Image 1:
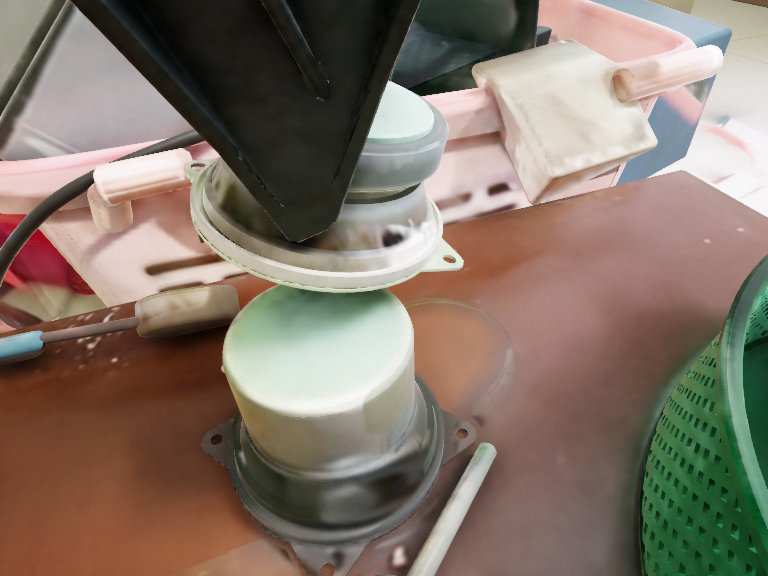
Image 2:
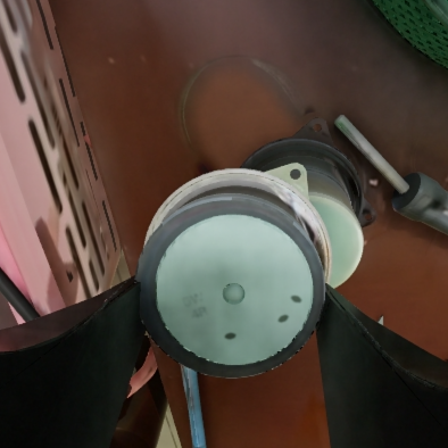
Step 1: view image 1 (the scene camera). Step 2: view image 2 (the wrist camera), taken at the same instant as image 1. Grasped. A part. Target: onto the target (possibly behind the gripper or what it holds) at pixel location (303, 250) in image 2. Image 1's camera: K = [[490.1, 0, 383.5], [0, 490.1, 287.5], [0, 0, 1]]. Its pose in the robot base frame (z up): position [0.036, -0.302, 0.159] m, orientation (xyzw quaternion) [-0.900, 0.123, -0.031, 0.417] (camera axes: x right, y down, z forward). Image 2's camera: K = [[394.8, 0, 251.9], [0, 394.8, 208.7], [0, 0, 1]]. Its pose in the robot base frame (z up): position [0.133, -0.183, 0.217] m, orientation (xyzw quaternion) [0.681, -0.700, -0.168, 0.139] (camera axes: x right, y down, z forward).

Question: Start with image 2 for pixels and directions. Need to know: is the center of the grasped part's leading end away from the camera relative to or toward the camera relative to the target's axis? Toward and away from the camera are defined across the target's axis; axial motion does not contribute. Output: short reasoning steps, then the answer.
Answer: Image 2: leading end at [238, 260], target at [303, 250]
Image 1: leading end at [321, 213], target at [317, 329]
Let g be the gap along the axis, d the offset away from image 2's camera, and s the offset to the right in image 2
s ≈ -28.7 mm
In image 2 it looks 0.1 mm out along the axis: 0.52 g + 0.84 d + 0.13 s = 0.1
In image 1 it looks 35.0 mm out along the axis: 0.72 g - 0.02 d - 0.7 s = 35.0
Solving: g = 20.5 mm, d = -8.1 mm
Final answer: Toward
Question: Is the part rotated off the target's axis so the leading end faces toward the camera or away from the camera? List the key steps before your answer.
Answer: Leading end at [238, 260]
30 mm back along its center line: [233, 287]
If it were straight, that would be at [232, 307]
The difference has a component of 17.9 px toward the camera
At about 2.39 px/mm, that's 17.9 / 2.39 = 7.5 mm
Its back end leans asin(7.5 / 30) = 14° that way, so its leading end points away from the camera
Final answer: Away
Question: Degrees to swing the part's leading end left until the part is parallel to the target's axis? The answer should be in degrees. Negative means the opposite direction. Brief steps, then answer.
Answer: Leading end at [238, 260]
30 mm back along its center line: [233, 287]
If it were straight, that would be at [232, 307]
The difference has a component of 2.9 px right
At about 2.93 px/mm, that's 2.9 / 2.93 = 1.0 mm
Its back end leans asin(1.0 / 30) = 2° that way, so its leading end points left
Final answer: -2
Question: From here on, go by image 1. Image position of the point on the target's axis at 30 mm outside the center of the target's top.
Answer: [301, 245]
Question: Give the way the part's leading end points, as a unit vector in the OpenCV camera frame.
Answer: [-0.20, 0.76, 0.61]
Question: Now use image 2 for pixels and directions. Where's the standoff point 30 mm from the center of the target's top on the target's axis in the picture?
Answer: [309, 289]
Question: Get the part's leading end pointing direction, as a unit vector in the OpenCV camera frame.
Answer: [0.01, -0.18, 0.98]
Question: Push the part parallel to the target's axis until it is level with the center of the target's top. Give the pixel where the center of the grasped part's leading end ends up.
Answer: [241, 235]
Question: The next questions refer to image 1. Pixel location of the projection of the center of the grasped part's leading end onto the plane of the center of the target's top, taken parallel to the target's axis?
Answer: [328, 266]
